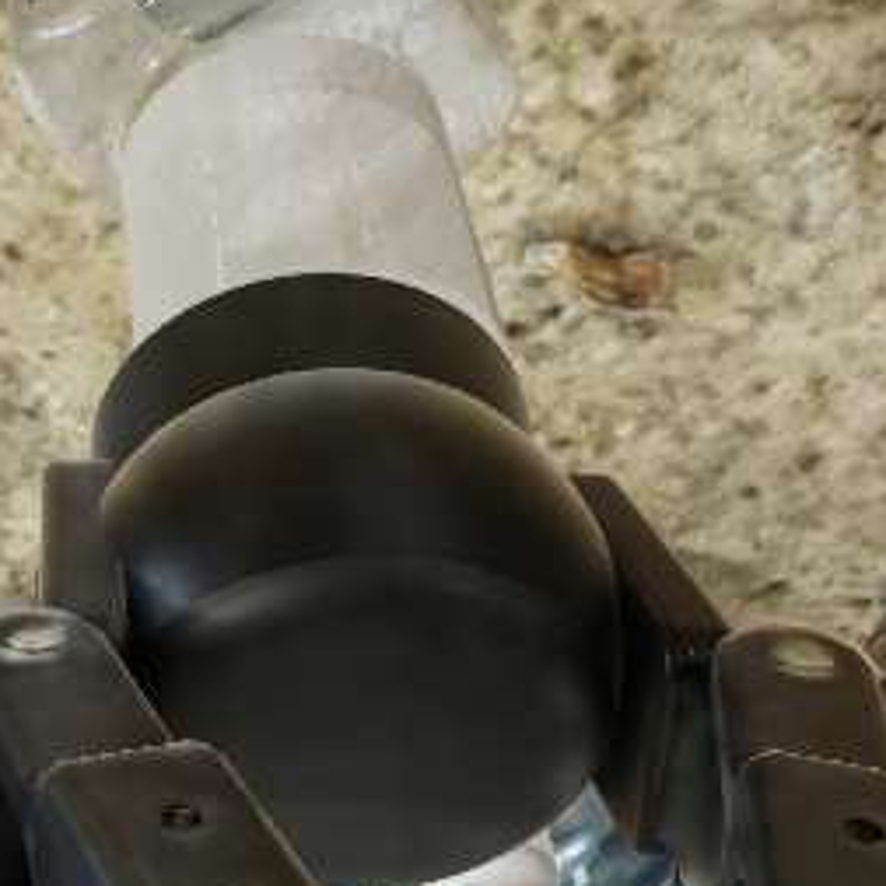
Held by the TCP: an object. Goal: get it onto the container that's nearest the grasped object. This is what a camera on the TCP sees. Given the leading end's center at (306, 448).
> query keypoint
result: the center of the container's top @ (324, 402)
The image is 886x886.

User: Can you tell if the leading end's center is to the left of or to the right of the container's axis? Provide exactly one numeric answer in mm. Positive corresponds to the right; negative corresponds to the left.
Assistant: -3

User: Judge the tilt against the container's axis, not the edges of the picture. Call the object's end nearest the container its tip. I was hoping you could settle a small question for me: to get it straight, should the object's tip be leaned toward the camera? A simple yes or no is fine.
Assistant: Yes

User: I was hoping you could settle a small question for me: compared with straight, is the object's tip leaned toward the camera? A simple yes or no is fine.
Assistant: No

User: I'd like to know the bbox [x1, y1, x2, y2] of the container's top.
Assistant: [139, 267, 513, 517]

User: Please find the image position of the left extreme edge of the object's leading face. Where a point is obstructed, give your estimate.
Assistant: (95, 482)

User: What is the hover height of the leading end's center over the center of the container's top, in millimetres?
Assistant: 6

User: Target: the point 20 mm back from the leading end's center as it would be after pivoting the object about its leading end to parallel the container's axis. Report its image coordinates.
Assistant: (331, 597)

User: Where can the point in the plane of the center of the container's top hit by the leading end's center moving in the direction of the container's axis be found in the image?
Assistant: (300, 407)

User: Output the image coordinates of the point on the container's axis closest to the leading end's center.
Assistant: (332, 443)
